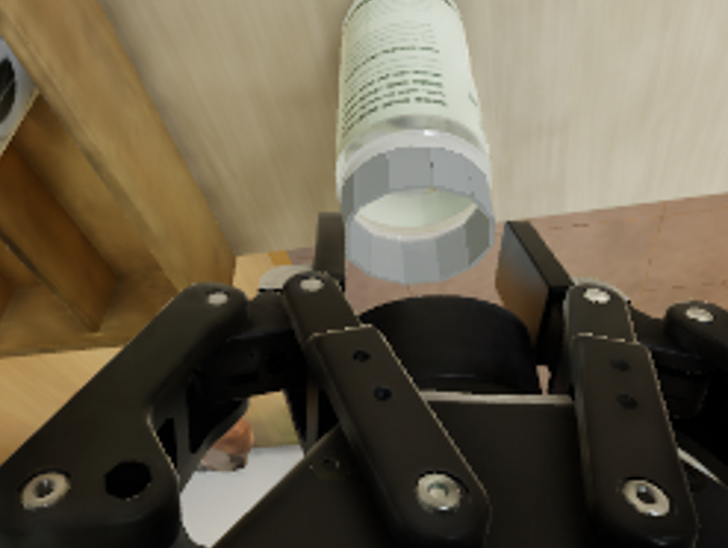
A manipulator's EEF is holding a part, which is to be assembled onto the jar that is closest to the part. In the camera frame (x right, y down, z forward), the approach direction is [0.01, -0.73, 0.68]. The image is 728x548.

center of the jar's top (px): (418, 238)
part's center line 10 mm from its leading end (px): (433, 388)
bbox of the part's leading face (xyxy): [331, 294, 530, 395]
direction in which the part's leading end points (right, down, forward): [0.00, -0.73, 0.68]
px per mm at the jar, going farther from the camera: 2.3
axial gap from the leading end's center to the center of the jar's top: 31.5 mm
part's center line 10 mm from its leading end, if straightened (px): (433, 388)
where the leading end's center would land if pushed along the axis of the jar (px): (420, 250)

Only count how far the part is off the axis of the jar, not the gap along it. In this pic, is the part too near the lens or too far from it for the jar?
Too far

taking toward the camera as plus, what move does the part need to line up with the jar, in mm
+5.3 mm

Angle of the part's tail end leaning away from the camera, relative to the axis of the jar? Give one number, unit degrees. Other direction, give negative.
0

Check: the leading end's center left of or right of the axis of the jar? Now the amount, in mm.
0.2 mm right
